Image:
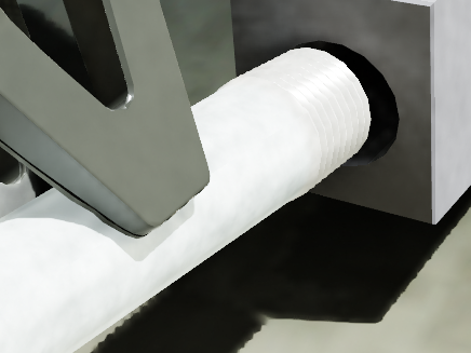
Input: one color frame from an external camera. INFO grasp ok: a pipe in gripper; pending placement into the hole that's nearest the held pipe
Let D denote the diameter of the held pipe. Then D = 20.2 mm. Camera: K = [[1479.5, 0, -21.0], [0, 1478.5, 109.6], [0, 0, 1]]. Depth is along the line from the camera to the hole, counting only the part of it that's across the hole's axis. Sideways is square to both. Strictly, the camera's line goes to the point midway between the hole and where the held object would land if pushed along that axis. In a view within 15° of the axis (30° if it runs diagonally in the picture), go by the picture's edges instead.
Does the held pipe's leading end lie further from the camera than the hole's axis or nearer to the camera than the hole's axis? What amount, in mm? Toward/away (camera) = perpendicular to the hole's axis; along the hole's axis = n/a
0 mm
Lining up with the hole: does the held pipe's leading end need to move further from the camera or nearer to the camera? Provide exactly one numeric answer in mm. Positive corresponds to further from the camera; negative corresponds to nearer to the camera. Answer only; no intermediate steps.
0
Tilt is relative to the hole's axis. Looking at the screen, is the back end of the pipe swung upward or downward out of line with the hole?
upward
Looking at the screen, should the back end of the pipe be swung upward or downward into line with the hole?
downward
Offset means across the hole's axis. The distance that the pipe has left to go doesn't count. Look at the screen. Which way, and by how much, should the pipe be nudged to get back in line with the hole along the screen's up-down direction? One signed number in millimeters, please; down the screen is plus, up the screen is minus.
+2 mm
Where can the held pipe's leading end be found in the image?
[316, 105]
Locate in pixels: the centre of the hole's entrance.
[333, 104]
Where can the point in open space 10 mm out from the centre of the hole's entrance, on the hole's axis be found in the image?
[301, 133]
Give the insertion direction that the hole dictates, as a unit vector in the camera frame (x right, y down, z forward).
[0.63, -0.45, 0.63]
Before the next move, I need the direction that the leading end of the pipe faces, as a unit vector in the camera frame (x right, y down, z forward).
[0.70, -0.36, 0.62]
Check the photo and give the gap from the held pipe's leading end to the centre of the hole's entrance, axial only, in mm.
3
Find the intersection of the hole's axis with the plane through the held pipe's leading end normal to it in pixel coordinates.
[324, 112]
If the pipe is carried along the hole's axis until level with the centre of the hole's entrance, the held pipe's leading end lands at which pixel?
[325, 97]
